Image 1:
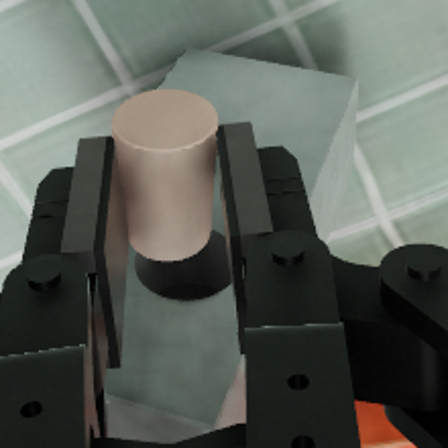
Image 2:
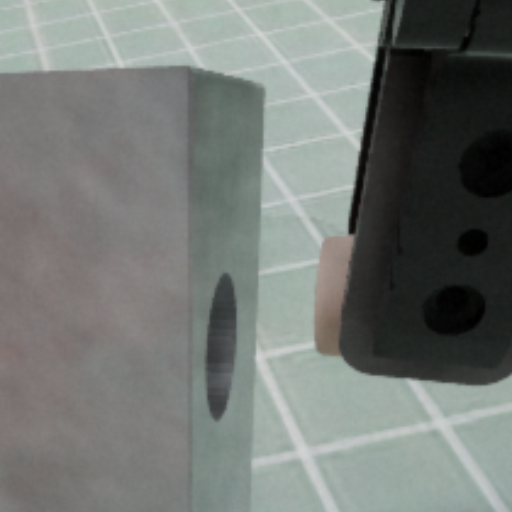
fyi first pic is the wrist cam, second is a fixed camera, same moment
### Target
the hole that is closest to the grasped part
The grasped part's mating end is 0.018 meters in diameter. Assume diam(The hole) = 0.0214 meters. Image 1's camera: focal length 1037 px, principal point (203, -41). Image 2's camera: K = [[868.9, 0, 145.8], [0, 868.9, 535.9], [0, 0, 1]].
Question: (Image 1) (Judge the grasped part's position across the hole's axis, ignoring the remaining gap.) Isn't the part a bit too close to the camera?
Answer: Yes
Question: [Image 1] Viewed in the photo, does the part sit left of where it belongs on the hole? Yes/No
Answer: Yes
